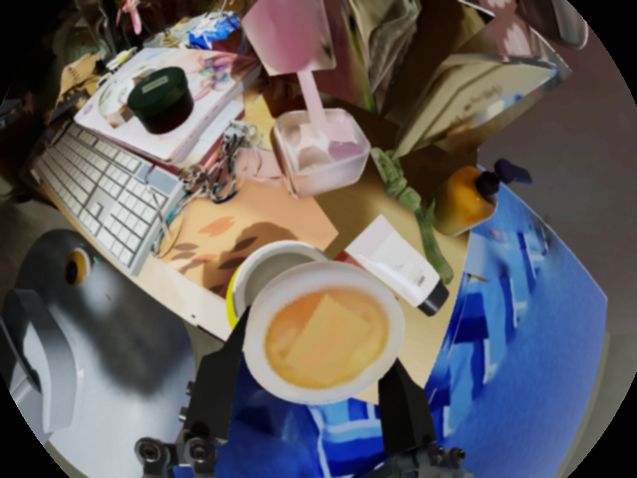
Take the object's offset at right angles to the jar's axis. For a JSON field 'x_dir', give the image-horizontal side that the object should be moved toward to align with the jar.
left
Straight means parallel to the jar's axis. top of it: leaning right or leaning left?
right
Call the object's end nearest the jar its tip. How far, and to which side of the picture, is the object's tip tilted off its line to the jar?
6° to the left
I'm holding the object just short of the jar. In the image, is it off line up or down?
down
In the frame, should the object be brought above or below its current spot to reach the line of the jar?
Above
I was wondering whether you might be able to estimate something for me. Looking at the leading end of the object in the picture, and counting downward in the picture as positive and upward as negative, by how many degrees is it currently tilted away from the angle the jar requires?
-26°
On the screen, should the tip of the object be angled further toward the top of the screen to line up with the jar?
No
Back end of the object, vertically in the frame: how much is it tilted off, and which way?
26°, down
